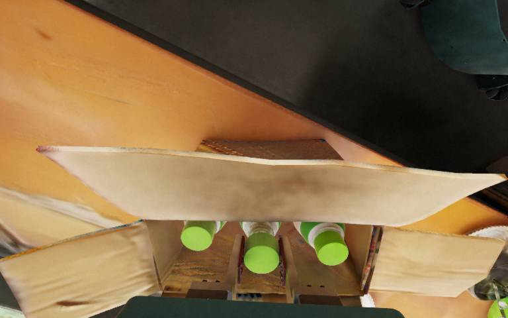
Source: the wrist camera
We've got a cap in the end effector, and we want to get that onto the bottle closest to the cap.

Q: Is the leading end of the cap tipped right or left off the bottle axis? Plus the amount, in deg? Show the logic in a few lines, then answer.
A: Leading end at (261, 246)
10 mm back along its center line: (261, 254)
If it were straight, that would be at (261, 255)
The difference has a component of 0.0 px left
At about 1.16 px/mm, that's 0.0 / 1.16 = 0.0 mm
Its tail end leans asin(0.0 / 10) = 0° that way
Answer: 0°
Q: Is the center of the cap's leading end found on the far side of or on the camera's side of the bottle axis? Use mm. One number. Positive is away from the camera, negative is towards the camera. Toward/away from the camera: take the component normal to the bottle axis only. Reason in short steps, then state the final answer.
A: Leading end at (261, 246), bottle at (260, 239)
Gap along the axis ≈ 15.2 mm
Pushed straight on, it lands at (261, 234)
Its miss has a component of 4.6 px towards the camera
Scale that way ≈ 0.81 px/mm
Offset = 4.6 / 0.81 = 5.7 mm
Answer: -5.7
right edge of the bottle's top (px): (273, 239)
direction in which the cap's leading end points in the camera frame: [0.02, -0.33, 0.95]
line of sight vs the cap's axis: 41°
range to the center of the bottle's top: 22.9 cm
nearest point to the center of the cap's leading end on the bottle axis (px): (261, 251)
